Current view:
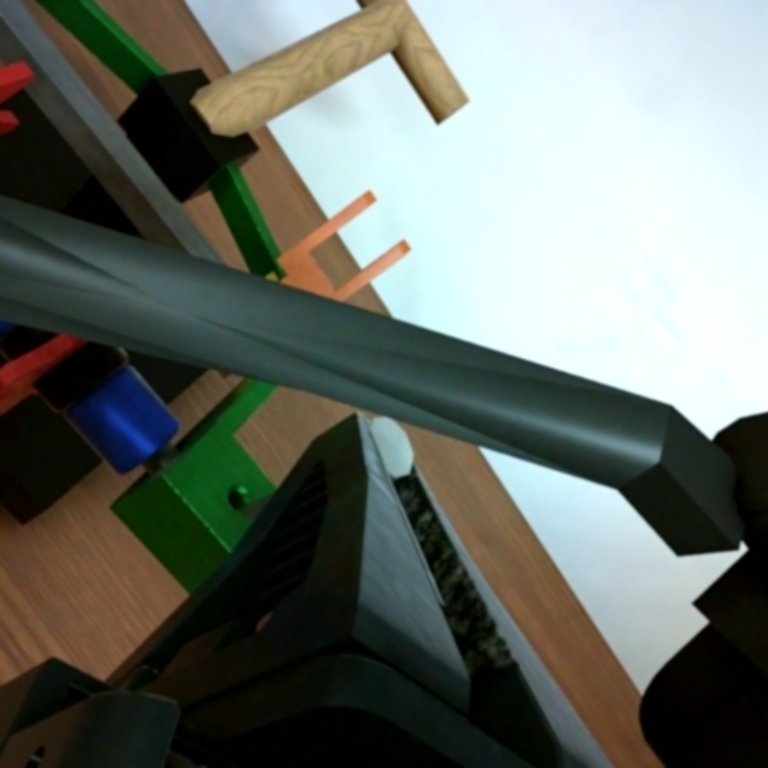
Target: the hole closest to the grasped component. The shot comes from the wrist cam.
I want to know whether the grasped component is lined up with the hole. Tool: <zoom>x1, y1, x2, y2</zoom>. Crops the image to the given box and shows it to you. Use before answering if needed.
<zoom>160, 460, 290, 590</zoom>
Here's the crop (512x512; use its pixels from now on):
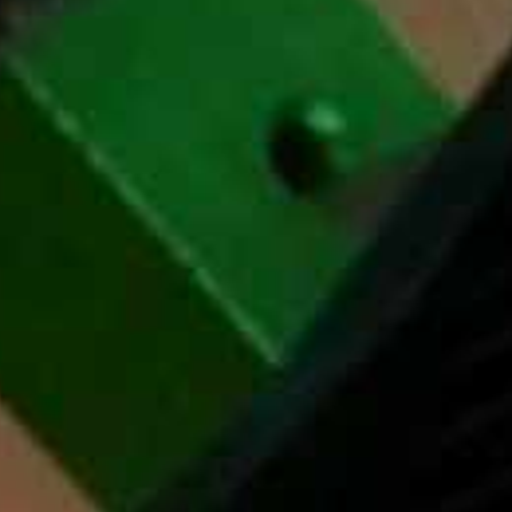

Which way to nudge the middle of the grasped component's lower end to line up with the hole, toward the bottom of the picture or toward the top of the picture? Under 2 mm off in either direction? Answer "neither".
Up

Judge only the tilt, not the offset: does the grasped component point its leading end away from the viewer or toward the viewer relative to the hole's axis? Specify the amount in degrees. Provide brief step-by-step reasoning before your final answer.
If it were straight, the grasped component would be seen about 42° from end-on
It's seen about 41° from end-on
Its rear end leans 42 - 41 = 1° toward the viewer, so its leading end points away from the viewer
Answer: Away, 1°

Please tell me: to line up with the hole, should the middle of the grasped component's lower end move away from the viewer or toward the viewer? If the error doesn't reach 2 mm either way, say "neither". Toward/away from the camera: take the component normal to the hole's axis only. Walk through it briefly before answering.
Leading end at (330, 218), hole at (309, 151)
Gap along the axis ≈ 8.1 mm
Pushed straight in, it lands at (257, 252)
Its miss has a component of 88.3 px toward the viewer
Scale that way ≈ 11.05 px/mm
Offset = 88.3 / 11.05 = 8.0 mm
Answer: Away

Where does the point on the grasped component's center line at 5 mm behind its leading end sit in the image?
(376, 197)

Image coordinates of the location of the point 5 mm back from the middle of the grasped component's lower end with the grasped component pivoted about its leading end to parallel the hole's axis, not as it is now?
(376, 197)
